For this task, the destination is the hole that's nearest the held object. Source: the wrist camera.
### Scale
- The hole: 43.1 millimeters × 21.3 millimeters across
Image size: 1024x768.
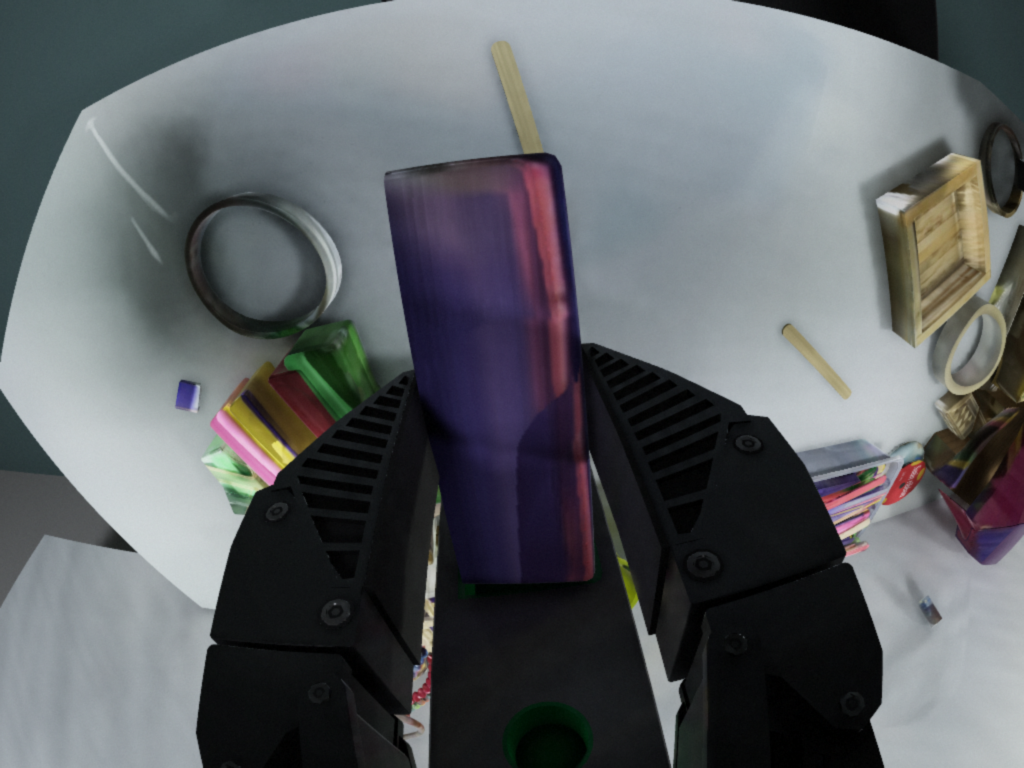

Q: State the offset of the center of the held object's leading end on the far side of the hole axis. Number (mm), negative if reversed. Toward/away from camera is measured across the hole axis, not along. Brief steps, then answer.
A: Leading end at (529, 564), hole at (527, 563)
Gap along the axis ≈ 1.7 mm
Pushed straight in, it lands at (529, 567)
Its miss has a component of 4.6 px toward the camera
Scale that way ≈ 2.34 px/mm
Offset = 4.6 / 2.34 = 2.0 mm
Answer: -2.0

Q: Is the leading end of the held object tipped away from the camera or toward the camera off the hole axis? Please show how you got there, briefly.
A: If it were straight, the held object would be seen about 36° from end-on
It's seen about 41° from end-on
Its tail end leans 41 - 36 = 5° away from the camera, so its leading end points toward the camera
Answer: toward

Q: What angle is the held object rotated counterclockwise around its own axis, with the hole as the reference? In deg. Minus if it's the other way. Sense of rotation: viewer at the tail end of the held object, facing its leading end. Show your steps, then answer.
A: Across its leading end, its midline runs from (467, 566) to (591, 560)
Matched to the hole, that would run from (467, 570) to (590, 556)
So it's rolled about 6° clockwise
Answer: -6

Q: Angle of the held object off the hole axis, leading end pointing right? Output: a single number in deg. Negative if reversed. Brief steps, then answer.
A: Leading end at (529, 564)
50 mm back along its center line: (512, 441)
If it were straight, that would be at (511, 452)
The difference has a component of 2.8 px right
At about 3.78 px/mm, that's 2.8 / 3.78 = 0.7 mm
Its tail end leans asin(0.7 / 50) = 1° that way, so its leading end points left
Answer: -1

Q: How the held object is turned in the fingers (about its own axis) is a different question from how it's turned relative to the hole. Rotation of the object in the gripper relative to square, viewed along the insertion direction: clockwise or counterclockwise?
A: Clockwise

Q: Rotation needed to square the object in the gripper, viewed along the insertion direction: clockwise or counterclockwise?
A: Counterclockwise
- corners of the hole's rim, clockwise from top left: (465, 546), (585, 530), (596, 579), (465, 595)
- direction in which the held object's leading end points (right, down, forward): [0.11, 0.89, 0.44]
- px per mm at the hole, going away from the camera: 2.3
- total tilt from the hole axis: 5°
